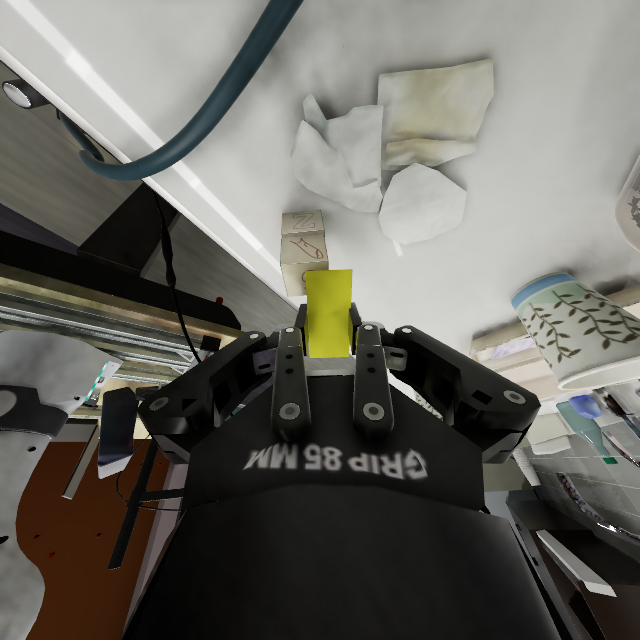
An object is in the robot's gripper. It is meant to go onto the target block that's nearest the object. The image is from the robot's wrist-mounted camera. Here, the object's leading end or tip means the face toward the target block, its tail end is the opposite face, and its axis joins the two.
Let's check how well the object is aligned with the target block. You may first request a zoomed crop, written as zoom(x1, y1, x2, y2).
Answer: zoom(240, 230, 380, 370)
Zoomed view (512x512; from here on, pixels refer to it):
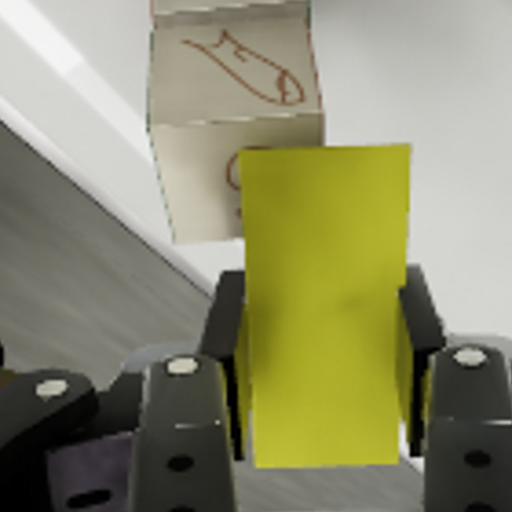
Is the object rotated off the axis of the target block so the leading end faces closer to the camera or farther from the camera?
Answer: Farther
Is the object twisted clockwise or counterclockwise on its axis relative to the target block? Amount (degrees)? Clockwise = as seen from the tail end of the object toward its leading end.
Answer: 1° clockwise
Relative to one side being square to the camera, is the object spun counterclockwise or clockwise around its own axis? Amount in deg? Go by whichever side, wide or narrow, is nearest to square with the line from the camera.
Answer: 3° clockwise
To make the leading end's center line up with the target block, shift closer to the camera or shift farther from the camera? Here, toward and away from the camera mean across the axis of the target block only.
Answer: Closer
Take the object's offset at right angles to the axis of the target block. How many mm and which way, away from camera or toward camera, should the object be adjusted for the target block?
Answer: 20.0 mm toward the camera.
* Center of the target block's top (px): (243, 184)
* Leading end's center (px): (323, 274)
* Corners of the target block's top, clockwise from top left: (143, 127), (326, 111), (327, 233), (173, 247)
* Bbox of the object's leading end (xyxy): [237, 142, 411, 373]
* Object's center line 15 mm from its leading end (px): (327, 329)
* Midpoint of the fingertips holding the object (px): (325, 311)
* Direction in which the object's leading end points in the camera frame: [-0.01, -0.74, 0.68]
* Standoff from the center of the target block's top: 6.9 mm
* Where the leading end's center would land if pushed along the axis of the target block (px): (320, 249)
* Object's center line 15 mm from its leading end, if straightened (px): (332, 334)
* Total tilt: 7°
